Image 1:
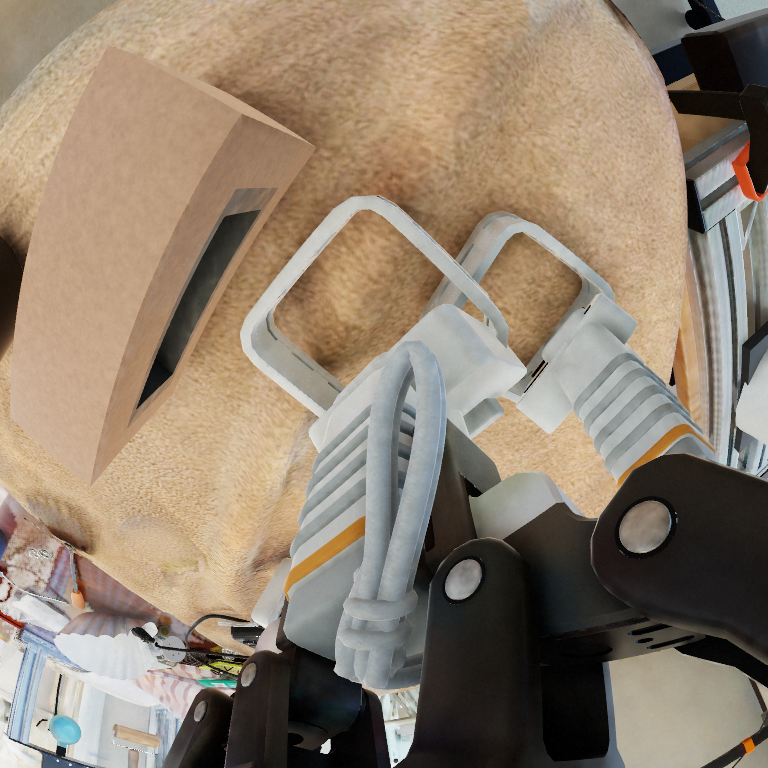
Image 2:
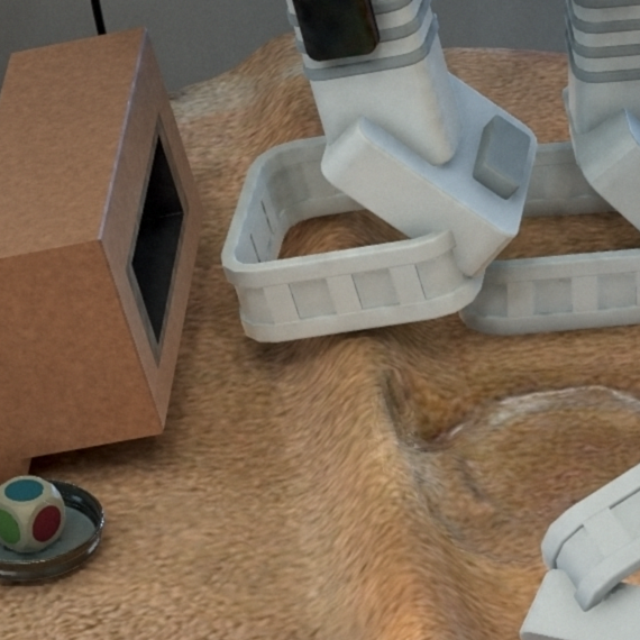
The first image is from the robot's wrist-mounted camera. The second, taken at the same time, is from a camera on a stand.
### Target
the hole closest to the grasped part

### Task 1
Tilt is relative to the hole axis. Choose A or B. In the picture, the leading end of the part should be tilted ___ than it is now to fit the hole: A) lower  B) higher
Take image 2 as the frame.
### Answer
A
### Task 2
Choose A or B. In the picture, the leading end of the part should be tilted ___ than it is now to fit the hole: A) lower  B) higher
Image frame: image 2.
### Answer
A
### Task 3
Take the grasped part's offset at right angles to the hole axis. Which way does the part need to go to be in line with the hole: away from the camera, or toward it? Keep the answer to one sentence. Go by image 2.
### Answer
It needs to go toward the camera.
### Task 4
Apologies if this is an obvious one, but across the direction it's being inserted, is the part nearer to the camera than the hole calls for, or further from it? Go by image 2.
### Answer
further
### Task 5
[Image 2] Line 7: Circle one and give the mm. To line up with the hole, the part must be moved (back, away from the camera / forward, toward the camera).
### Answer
Forward, toward the camera, 37.3 mm
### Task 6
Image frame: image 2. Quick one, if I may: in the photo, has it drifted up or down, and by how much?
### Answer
Down, 7.5 mm
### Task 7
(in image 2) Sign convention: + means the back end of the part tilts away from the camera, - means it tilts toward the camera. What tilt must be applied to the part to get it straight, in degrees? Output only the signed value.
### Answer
+5
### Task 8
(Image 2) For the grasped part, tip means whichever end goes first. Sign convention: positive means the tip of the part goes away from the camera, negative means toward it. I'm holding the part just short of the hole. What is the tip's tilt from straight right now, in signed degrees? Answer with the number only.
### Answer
5
